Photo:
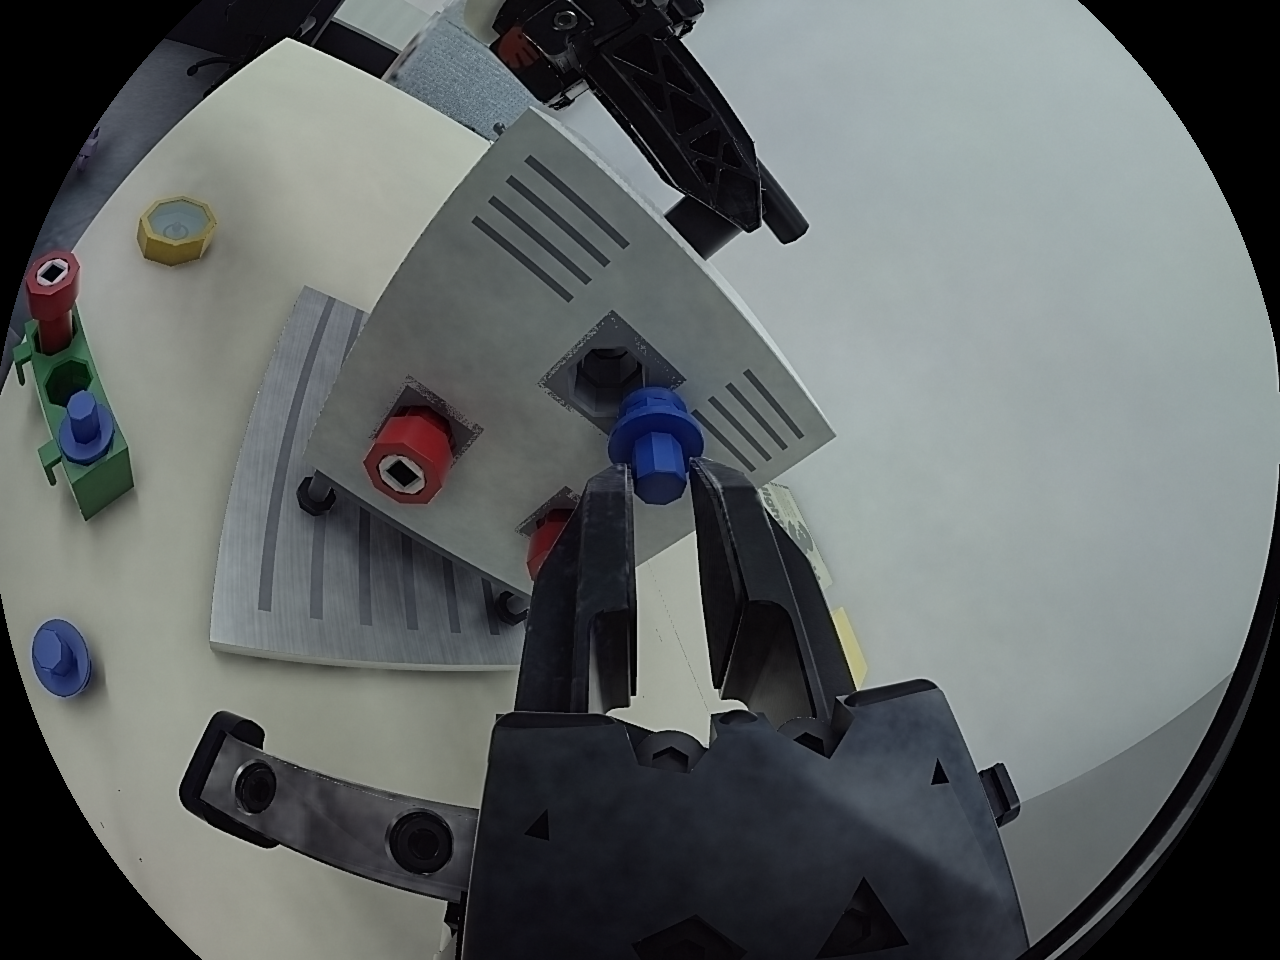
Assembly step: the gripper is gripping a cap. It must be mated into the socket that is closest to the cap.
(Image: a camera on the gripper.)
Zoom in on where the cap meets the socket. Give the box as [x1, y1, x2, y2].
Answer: [530, 230, 810, 510]
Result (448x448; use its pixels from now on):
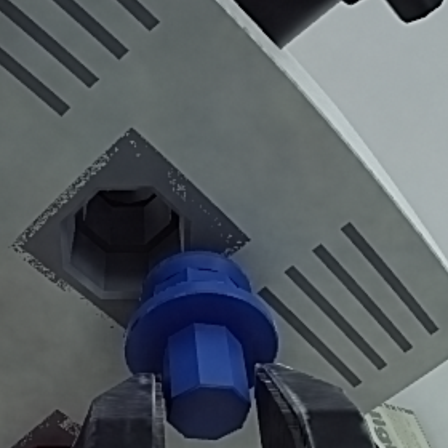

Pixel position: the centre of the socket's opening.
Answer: (125, 243)

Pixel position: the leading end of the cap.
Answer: (195, 289)

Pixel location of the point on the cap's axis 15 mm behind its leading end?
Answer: (201, 350)

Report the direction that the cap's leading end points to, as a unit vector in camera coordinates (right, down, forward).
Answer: [-0.05, -0.72, 0.69]

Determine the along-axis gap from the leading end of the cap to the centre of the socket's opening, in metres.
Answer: 0.0020

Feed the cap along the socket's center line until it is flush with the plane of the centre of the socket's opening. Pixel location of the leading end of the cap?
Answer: (194, 282)

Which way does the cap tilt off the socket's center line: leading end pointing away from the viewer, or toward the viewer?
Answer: toward

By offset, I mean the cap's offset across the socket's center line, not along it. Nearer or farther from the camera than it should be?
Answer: farther

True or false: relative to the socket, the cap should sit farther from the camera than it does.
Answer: False

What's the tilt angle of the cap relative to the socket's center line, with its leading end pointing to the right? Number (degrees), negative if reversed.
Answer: 0

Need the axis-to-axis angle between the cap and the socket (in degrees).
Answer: 5
